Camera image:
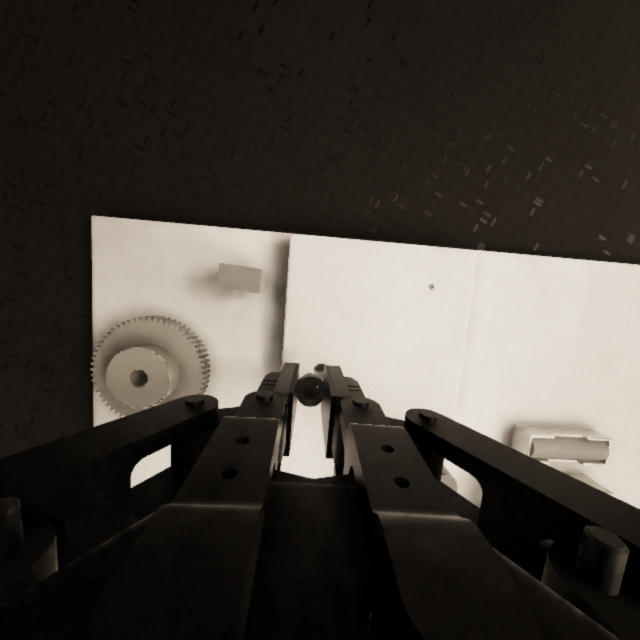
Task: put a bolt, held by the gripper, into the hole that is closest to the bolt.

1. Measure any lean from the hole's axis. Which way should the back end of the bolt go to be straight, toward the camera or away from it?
Away from the camera, by 10°.
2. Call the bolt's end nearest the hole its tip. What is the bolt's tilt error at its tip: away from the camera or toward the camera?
The tip is off by 10° away from the camera.
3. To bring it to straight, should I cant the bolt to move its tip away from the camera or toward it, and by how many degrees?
Tip toward the camera, 10°
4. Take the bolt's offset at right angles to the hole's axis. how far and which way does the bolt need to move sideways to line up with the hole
7 mm right
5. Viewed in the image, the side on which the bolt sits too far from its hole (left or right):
Left
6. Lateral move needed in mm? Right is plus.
7 mm
